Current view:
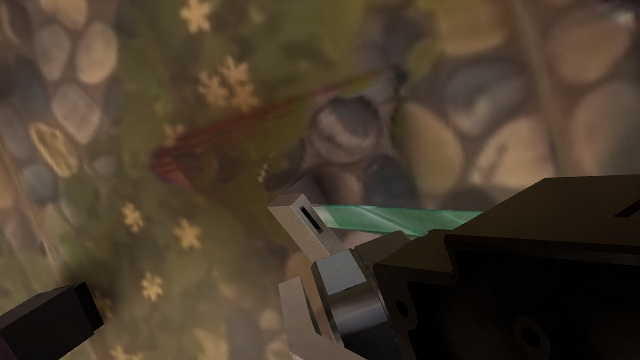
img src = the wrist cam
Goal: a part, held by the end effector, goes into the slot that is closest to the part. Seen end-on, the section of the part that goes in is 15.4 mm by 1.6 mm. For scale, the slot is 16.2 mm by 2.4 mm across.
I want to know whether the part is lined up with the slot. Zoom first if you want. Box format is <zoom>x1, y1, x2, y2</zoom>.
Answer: <zoom>290, 150, 400, 260</zoom>
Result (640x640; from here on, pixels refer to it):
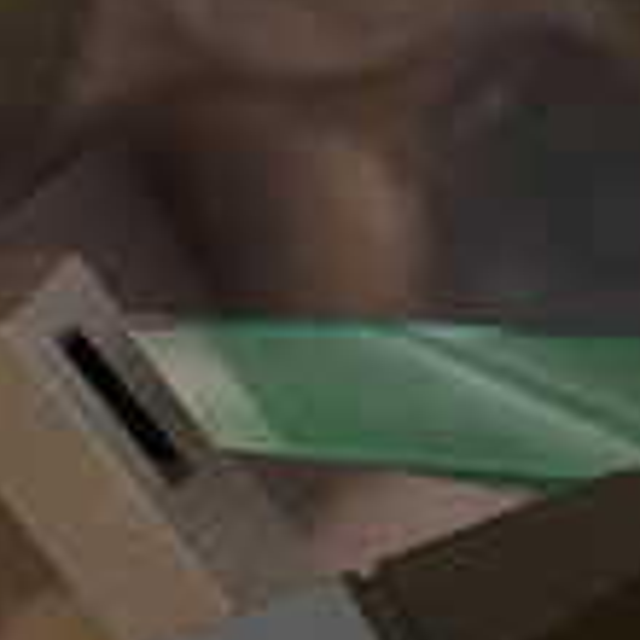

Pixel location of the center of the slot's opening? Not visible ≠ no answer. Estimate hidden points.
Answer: (124, 406)

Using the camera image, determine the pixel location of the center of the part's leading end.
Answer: (174, 381)

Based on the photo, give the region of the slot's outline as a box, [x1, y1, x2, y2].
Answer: [67, 336, 181, 475]

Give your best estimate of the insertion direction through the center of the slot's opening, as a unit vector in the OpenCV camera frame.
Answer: [-0.48, 0.05, 0.87]

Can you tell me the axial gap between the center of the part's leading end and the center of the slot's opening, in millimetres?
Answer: 3.0 mm

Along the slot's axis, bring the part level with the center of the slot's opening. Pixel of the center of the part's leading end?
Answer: (158, 382)

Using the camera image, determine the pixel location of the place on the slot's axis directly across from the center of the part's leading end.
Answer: (140, 406)

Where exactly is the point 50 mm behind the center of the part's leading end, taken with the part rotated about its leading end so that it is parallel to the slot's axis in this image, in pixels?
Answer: (472, 375)

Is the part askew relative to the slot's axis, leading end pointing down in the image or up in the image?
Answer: up

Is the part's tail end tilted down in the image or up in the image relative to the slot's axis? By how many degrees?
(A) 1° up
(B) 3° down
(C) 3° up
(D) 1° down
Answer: B

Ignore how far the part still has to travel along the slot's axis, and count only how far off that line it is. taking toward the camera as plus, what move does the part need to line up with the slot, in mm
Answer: +3.6 mm

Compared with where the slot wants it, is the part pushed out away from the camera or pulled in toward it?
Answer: Pushed out

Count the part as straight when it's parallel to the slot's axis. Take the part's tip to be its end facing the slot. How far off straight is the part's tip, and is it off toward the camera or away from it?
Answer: 6°, away from the camera
